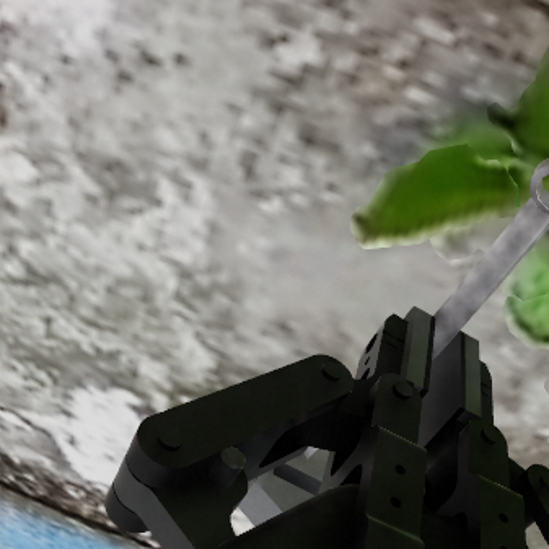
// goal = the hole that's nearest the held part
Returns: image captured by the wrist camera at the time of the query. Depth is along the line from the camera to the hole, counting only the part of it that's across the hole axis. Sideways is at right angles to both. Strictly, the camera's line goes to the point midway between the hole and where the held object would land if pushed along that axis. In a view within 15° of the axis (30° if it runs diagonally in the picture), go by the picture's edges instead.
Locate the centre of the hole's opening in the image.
[305, 482]
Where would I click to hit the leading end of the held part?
[321, 464]
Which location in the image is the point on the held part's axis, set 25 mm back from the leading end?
[352, 429]
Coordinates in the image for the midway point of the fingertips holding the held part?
[427, 357]
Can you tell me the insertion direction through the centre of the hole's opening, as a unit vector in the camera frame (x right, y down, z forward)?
[-0.50, 0.67, 0.55]
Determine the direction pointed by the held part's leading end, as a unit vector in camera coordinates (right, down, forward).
[-0.45, 0.64, 0.63]
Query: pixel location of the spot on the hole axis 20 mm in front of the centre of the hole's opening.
[330, 454]
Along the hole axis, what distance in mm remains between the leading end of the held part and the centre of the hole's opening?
15 mm
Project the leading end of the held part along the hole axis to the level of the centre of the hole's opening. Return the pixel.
[302, 485]
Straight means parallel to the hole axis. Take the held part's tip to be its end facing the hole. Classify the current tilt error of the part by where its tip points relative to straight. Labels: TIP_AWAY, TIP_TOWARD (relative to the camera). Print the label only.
TIP_AWAY
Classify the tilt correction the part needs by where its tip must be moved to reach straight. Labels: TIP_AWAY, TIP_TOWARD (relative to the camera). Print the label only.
TIP_TOWARD
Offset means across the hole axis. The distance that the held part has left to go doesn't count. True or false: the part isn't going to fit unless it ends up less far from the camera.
False
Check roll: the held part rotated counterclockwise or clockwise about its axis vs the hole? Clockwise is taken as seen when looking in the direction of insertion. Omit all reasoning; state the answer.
Clockwise
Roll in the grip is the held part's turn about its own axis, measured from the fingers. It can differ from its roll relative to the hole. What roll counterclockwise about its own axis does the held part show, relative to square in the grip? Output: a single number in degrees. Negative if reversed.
-10
